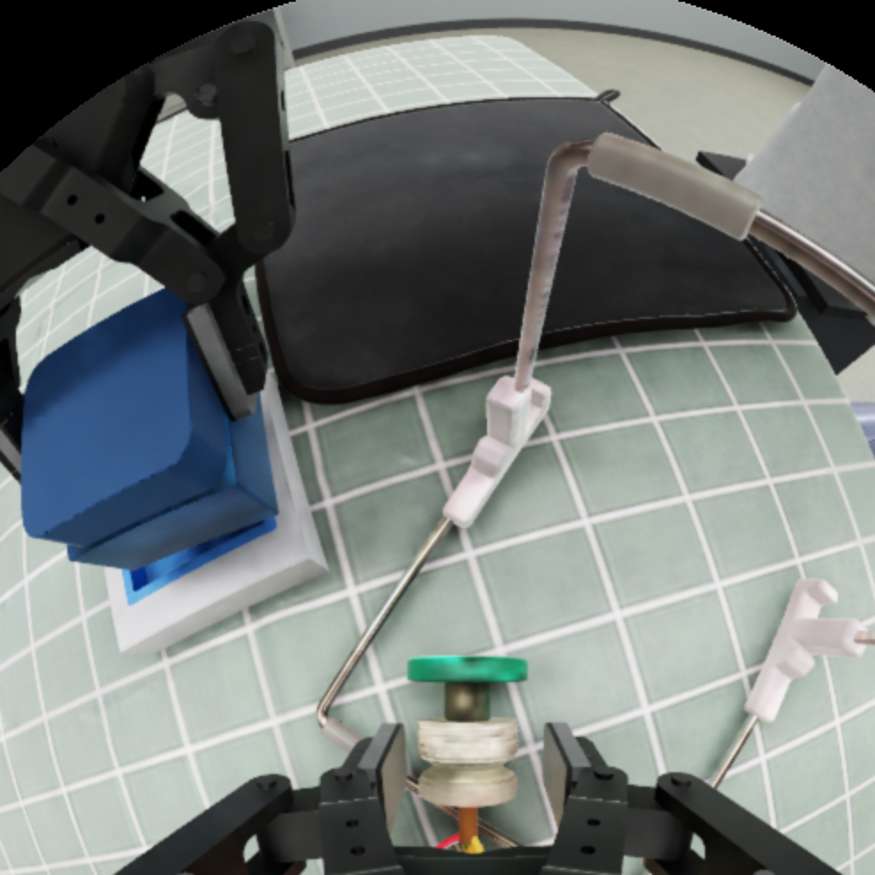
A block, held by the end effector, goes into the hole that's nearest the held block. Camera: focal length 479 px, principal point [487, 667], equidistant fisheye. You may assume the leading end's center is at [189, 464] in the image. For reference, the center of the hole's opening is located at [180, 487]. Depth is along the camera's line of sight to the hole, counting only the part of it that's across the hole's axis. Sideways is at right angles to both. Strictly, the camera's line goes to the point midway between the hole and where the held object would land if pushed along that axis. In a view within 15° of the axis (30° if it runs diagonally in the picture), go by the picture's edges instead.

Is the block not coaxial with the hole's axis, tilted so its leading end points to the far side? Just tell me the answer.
Yes

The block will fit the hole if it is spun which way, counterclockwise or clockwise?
counterclockwise

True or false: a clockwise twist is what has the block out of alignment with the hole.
True

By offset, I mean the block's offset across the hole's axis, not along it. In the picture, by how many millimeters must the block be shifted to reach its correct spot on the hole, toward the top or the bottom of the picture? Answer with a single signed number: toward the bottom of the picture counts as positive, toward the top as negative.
+9 mm

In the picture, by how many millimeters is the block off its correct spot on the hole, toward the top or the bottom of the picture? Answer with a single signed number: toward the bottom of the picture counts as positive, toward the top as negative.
-9 mm

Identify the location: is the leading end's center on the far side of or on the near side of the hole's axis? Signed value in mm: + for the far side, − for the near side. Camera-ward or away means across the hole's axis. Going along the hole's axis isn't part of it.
-10

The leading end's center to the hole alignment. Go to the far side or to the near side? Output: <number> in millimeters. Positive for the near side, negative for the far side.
-10
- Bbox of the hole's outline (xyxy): [116, 391, 264, 592]
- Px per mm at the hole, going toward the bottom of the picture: 2.5
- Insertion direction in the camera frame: [-0.02, 0.00, 1.00]
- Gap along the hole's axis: 14 mm
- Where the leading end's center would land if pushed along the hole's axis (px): [207, 477]
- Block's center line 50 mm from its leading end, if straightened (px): [105, 403]
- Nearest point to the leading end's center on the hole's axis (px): [160, 475]
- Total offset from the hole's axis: 13 mm
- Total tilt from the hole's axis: 7 degrees
